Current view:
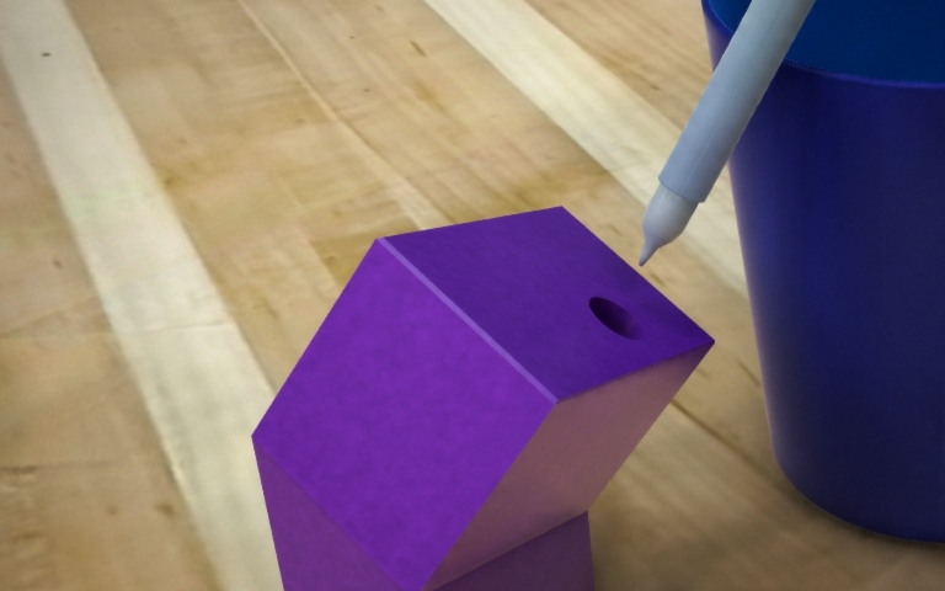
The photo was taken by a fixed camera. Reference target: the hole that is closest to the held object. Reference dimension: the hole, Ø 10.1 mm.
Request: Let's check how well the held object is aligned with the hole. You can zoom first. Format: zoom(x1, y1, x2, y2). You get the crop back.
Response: zoom(520, 90, 860, 430)
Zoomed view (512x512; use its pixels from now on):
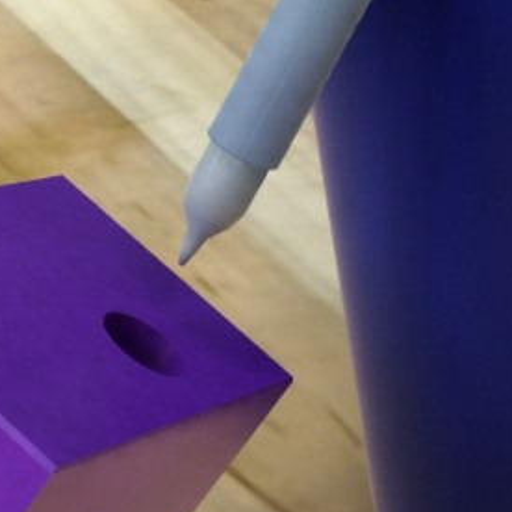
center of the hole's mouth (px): (144, 344)
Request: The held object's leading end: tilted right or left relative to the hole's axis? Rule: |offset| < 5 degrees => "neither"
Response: right
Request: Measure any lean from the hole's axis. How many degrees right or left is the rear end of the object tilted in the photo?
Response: 7° left.
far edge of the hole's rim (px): (155, 329)
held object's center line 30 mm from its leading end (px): (317, 11)
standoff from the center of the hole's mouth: 7.0 mm
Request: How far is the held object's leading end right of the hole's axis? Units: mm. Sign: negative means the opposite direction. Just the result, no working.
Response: -1.8
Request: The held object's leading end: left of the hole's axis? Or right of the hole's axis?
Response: left
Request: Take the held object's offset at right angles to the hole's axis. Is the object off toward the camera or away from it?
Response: away
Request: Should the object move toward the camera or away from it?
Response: toward
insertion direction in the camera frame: [-0.51, 0.76, 0.41]
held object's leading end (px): (180, 264)
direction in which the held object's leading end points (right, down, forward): [-0.42, 0.83, 0.36]
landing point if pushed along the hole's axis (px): (143, 316)
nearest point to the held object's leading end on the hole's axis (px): (182, 292)
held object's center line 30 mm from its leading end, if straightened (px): (347, 33)
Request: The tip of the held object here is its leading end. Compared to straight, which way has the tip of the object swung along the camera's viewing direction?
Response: Toward the camera
